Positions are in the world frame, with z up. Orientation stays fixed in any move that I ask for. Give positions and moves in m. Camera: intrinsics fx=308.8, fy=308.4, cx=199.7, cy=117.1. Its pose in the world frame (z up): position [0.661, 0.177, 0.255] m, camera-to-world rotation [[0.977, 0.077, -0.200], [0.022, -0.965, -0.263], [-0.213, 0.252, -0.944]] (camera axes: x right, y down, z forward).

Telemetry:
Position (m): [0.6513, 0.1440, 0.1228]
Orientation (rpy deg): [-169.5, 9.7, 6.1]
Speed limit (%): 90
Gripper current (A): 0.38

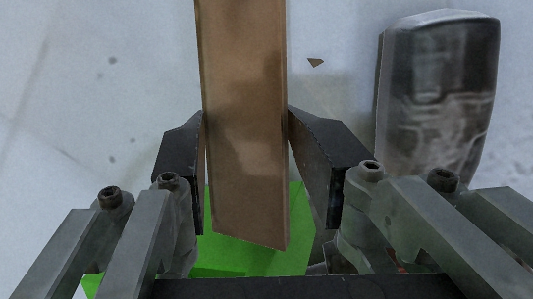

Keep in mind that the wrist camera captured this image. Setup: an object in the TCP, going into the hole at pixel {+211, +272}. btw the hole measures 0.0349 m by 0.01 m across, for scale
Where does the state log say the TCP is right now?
[0.6513, 0.1440, 0.1228]
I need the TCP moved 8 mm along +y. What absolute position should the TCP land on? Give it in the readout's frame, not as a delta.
[0.6513, 0.1520, 0.1228]
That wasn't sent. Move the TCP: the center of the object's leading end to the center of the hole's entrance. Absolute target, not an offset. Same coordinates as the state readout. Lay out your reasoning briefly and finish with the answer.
Now at [0.6513, 0.1440, 0.1228]
Move by [-0.0165, -0.0190, 0.0037]
x: 0.6513 - 0.0165 = 0.6348
y: 0.1440 - 0.0190 = 0.1250
z: 0.1228 + 0.0037 = 0.1265
Final answer: [0.6348, 0.1250, 0.1265]
